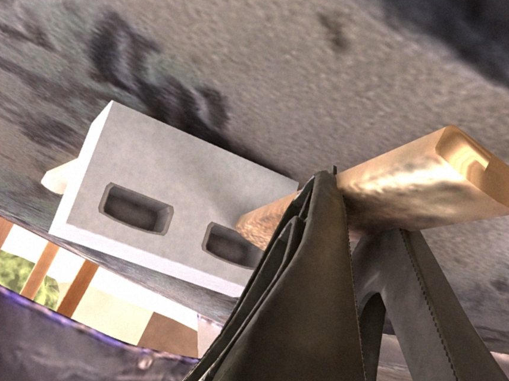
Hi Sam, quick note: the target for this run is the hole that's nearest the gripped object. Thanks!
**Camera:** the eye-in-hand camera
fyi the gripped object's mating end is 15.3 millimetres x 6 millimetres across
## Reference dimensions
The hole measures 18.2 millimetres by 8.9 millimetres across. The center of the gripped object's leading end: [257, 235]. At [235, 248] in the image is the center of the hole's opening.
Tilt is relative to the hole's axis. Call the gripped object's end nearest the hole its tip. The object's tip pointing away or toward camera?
away
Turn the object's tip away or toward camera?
toward
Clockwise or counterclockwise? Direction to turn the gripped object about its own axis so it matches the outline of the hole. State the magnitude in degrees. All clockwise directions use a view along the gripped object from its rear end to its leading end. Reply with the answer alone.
counterclockwise, 13.6°
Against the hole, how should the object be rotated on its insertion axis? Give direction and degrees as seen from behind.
Anticlockwise 13.6°
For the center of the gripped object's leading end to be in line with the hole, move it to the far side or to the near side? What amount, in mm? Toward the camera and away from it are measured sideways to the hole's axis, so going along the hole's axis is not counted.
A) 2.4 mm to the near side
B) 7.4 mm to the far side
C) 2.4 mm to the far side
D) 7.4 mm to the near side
D
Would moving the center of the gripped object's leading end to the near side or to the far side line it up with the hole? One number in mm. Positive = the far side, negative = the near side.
-7.4
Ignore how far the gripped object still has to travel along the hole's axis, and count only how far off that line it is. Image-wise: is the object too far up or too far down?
Too far up
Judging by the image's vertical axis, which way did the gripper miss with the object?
Up
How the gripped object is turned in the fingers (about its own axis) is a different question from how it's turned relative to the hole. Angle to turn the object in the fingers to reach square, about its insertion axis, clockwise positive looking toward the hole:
-8.3°
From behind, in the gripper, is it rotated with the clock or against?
with
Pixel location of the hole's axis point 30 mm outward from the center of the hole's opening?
[280, 238]
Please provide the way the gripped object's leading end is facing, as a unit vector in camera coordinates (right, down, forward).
[-0.34, 0.16, 0.93]
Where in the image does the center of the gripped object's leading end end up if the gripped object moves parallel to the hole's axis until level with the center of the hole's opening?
[255, 235]
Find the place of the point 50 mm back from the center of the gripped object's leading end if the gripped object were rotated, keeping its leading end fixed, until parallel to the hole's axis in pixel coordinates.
[347, 214]
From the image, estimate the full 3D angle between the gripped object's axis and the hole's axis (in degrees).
8.6°
